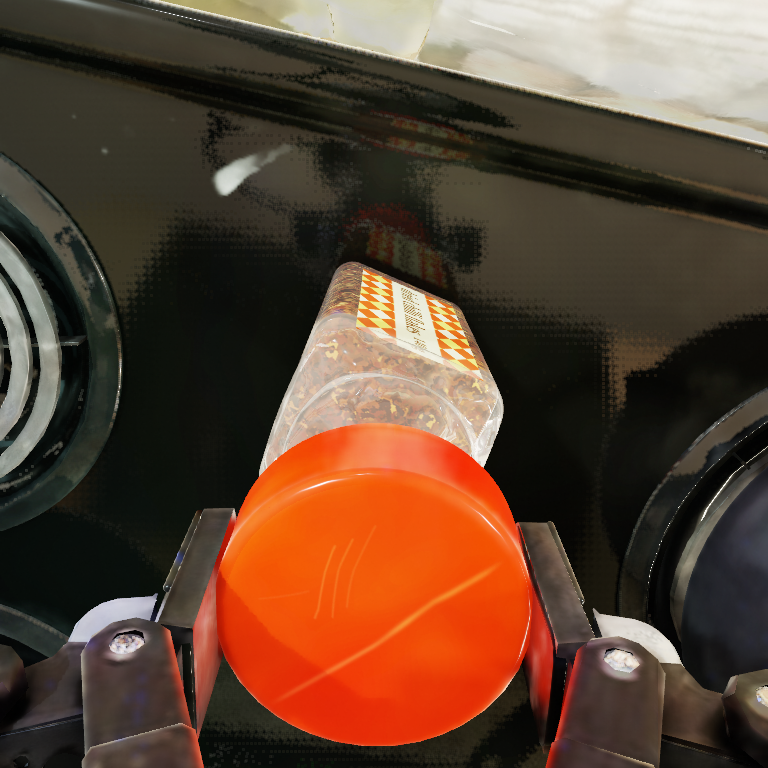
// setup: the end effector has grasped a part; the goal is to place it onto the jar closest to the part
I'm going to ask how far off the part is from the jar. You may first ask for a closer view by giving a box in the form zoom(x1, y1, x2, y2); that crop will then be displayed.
zoom(110, 300, 570, 760)
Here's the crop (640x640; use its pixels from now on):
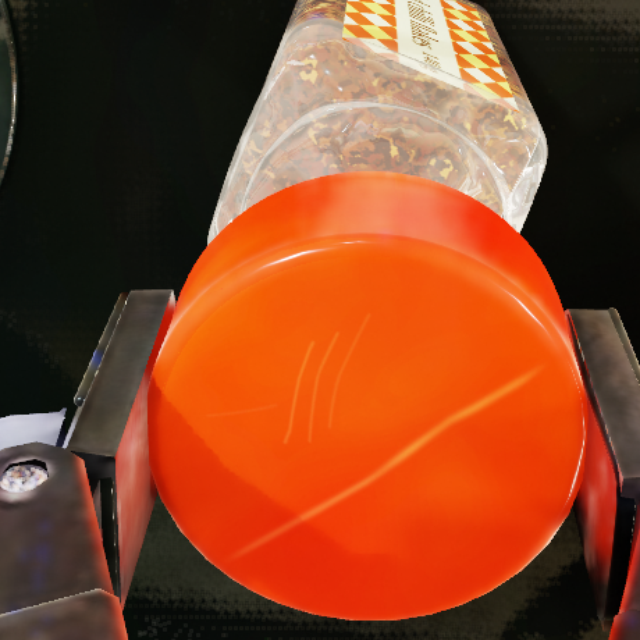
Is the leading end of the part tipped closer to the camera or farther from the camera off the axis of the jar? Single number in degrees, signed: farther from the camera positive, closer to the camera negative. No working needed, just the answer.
1
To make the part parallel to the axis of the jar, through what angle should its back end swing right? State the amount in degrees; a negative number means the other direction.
0
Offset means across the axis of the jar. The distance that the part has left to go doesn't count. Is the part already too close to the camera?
Yes
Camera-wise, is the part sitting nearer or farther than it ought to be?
nearer
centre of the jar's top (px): [372, 285]
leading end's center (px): [368, 354]
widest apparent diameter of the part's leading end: 393 px
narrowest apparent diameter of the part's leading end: 349 px
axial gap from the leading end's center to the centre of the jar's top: 30.6 mm
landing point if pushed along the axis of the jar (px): [372, 258]
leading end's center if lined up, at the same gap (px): [369, 385]
